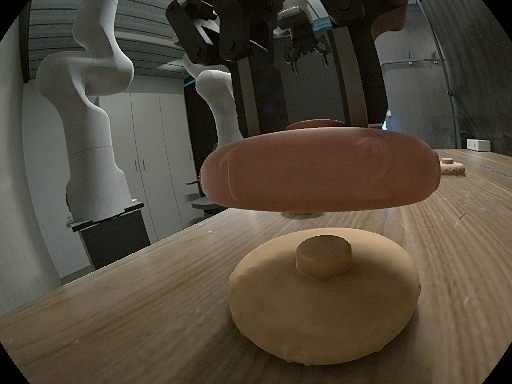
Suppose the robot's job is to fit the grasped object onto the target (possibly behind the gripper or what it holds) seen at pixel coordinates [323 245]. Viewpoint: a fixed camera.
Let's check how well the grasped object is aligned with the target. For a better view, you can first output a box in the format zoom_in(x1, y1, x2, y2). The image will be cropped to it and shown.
zoom_in(170, 60, 480, 370)
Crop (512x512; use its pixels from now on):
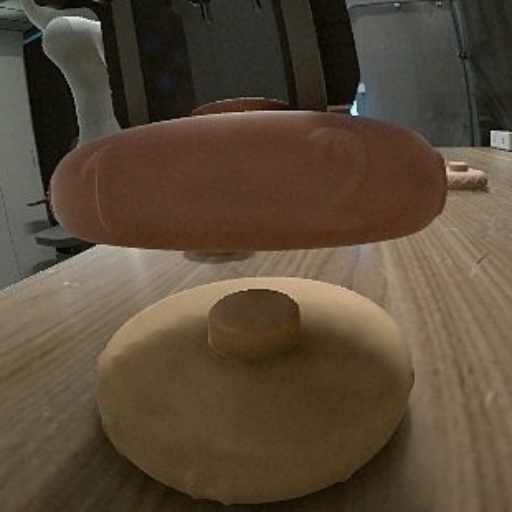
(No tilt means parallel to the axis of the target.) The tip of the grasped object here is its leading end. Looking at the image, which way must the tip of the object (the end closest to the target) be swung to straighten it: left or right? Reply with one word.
right
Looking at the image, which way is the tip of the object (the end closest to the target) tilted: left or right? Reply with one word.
left
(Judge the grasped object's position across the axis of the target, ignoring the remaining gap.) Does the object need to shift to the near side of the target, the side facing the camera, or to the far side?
far
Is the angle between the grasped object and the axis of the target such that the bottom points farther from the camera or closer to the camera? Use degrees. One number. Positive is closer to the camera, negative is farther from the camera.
+10
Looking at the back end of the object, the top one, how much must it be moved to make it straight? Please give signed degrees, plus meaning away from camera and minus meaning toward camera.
-10°
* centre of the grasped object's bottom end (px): (248, 226)
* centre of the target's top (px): (253, 306)
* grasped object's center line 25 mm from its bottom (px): (242, 118)
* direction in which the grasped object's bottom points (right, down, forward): [0.04, 1.00, 0.05]
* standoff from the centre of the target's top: 25.1 mm
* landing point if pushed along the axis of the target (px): (253, 321)
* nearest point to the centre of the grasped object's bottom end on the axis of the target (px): (248, 217)
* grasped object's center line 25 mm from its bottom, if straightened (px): (236, 115)
